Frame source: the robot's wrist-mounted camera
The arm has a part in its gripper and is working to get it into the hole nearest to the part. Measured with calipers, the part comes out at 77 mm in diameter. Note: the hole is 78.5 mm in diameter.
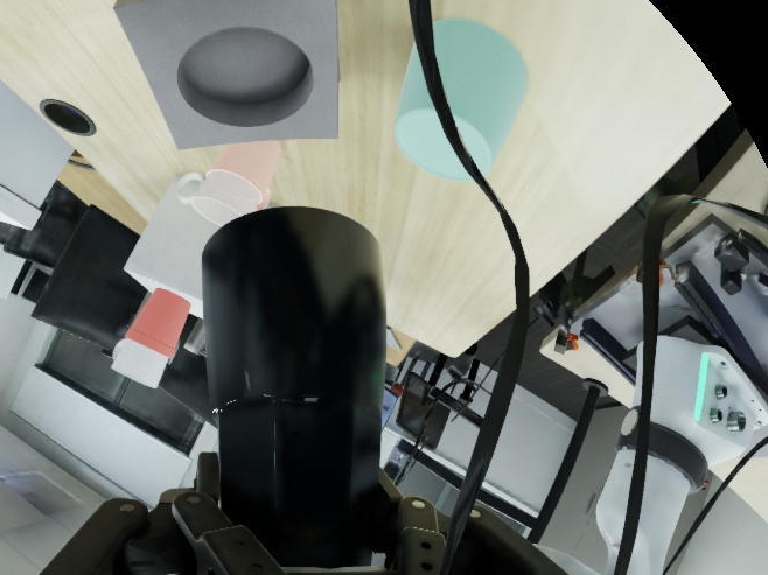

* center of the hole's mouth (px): (245, 81)
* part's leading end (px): (292, 263)
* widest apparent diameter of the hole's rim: 137 px
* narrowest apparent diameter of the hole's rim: 100 px
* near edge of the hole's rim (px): (239, 27)
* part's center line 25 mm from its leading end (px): (294, 315)
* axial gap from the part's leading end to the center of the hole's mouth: 130.4 mm
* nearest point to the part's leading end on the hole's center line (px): (244, 259)
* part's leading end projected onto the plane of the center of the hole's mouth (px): (280, 84)

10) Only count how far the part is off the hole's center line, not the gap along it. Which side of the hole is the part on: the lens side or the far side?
the far side

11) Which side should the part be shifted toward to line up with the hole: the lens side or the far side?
the lens side

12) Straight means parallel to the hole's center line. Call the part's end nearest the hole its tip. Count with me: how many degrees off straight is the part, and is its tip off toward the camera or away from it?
3 degrees, away from the camera.

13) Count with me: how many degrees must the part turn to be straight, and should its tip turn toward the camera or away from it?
3 degrees, toward the camera.
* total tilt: 3°
